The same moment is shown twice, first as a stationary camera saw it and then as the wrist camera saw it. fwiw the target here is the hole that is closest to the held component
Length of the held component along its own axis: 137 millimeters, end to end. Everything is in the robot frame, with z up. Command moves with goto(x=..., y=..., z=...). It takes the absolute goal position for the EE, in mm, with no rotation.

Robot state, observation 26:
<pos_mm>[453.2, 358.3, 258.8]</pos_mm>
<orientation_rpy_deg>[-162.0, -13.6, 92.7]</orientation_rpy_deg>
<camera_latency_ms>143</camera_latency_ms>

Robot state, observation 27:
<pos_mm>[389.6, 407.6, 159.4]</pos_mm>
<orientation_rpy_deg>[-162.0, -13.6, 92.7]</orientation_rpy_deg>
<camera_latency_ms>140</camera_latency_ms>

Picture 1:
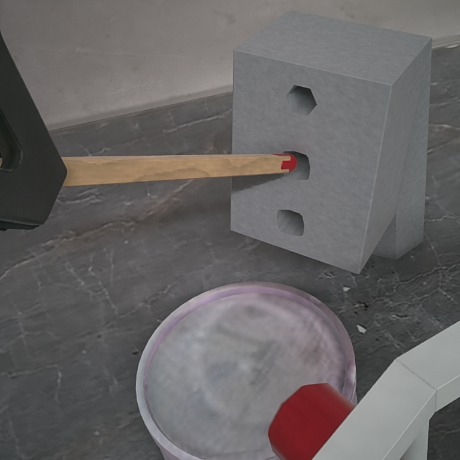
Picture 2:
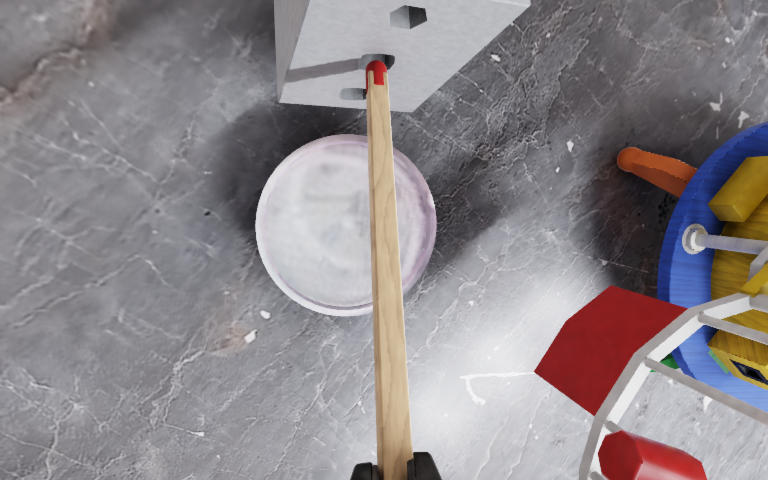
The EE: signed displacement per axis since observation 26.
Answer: [-63.6, 49.3, -99.4]
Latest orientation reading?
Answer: [-162.0, -13.6, 92.7]
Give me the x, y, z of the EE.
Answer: [389.6, 407.6, 159.4]
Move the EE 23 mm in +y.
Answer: goto(x=389.6, y=430.6, z=159.4)
